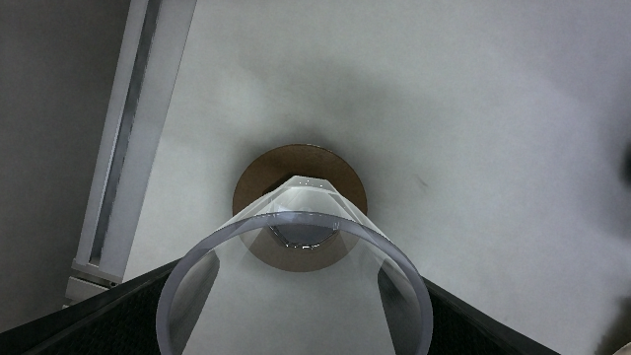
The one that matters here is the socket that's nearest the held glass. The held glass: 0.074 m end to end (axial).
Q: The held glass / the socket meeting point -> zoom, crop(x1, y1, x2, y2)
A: crop(180, 115, 420, 355)
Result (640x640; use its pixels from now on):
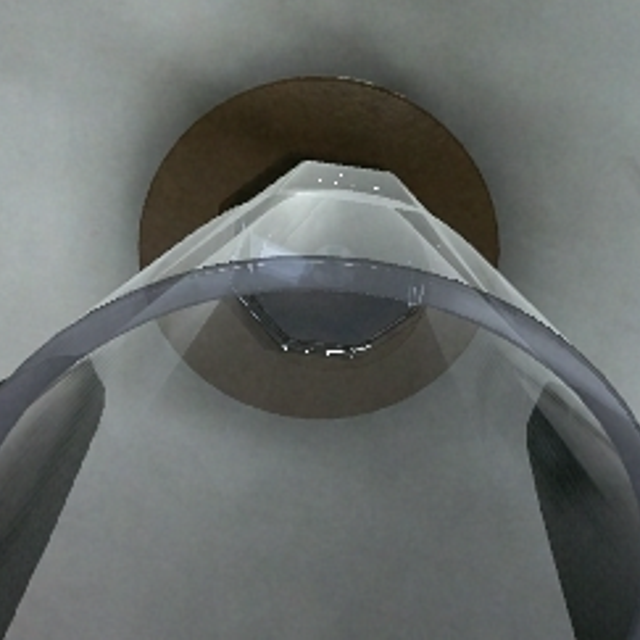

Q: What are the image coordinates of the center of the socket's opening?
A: (320, 260)

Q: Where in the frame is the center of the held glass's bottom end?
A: (334, 263)

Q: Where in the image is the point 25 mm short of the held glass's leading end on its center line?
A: (330, 319)

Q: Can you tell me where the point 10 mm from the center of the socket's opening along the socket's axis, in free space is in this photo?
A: (317, 277)

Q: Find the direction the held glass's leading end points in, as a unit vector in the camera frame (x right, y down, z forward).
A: [-0.02, -0.22, 0.98]

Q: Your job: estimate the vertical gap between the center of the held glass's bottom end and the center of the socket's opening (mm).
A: 3.3

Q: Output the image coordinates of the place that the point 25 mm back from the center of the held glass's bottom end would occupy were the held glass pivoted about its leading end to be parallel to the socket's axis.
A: (329, 315)

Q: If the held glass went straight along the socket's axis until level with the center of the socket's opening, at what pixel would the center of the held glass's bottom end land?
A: (334, 258)

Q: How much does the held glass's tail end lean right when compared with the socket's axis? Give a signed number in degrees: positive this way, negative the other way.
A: 0

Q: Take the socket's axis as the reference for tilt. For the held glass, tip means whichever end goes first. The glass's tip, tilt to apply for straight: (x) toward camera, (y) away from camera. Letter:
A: y

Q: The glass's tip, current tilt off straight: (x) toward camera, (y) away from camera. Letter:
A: x

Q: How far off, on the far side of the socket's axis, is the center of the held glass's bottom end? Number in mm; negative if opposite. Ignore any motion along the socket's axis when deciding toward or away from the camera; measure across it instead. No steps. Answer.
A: -0.8
